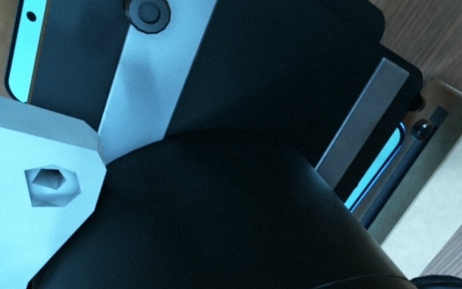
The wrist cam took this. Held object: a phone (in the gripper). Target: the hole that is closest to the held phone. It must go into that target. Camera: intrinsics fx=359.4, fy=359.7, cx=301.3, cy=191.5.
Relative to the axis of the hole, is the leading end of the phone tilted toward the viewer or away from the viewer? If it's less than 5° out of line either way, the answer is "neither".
neither
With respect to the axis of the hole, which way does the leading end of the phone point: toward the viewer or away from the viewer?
away
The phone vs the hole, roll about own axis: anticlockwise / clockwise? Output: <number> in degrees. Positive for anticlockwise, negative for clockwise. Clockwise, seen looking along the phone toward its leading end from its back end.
0
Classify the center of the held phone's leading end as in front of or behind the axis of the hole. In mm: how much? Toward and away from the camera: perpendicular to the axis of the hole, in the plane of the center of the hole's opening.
14.1 mm behind
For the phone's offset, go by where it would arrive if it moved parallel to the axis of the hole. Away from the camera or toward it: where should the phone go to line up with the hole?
Toward it
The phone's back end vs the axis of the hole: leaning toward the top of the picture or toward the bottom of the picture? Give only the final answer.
up
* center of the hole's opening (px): [380, 201]
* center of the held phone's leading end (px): [362, 193]
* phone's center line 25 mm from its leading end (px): [315, 167]
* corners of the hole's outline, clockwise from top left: [430, 119], [438, 127], [338, 271], [337, 256]
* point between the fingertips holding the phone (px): [125, 62]
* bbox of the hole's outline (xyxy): [337, 119, 438, 271]
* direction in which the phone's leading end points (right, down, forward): [0.86, 0.45, 0.22]
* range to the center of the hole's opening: 15.2 cm
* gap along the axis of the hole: 3.8 mm
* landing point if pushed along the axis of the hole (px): [370, 196]
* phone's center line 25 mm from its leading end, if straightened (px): [313, 169]
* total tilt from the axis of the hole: 5°
